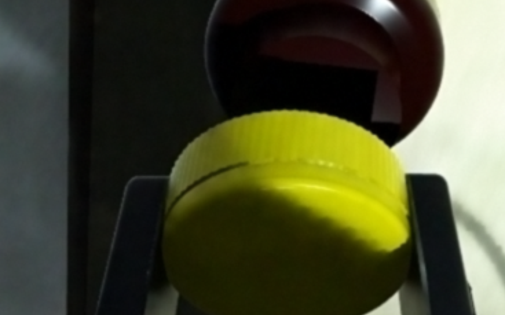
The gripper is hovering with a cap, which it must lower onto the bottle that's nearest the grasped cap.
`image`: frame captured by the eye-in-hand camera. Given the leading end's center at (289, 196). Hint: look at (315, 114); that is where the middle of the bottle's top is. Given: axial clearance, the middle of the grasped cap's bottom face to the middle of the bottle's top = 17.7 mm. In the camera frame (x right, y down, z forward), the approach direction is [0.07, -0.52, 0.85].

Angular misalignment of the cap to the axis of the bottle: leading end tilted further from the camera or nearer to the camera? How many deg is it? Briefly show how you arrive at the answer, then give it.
If it were straight, the cap would be seen about 38° from end-on
It's seen about 49° from end-on
Its rear end leans 49 - 38 = 11° further from the camera, so its leading end points nearer to the camera
Final answer: 11 degrees nearer
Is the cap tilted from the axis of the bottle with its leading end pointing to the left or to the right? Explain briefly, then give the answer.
Leading end at (289, 196)
10 mm back along its center line: (288, 244)
If it were straight, that would be at (281, 234)
The difference has a component of 7.8 px to the right
At about 6.32 px/mm, that's 7.8 / 6.32 = 1.2 mm
Its rear end leans asin(1.2 / 10) = 7° that way, so its leading end points to the left
Final answer: Left
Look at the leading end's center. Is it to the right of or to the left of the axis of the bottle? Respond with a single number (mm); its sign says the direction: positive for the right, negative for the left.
-2.1
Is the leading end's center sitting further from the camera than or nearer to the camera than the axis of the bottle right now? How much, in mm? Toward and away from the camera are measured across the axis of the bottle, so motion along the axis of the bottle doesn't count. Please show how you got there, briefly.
Leading end at (289, 196), bottle at (315, 114)
Gap along the axis ≈ 17.7 mm
Pushed straight on, it lands at (299, 139)
Its miss has a component of 27.9 px further from the camera
Scale that way ≈ 4.49 px/mm
Offset = 27.9 / 4.49 = 6.2 mm
Final answer: 6.2 mm further
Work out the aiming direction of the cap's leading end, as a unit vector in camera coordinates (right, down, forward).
[-0.02, -0.69, 0.73]
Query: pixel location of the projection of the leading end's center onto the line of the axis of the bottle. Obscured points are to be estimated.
(306, 168)
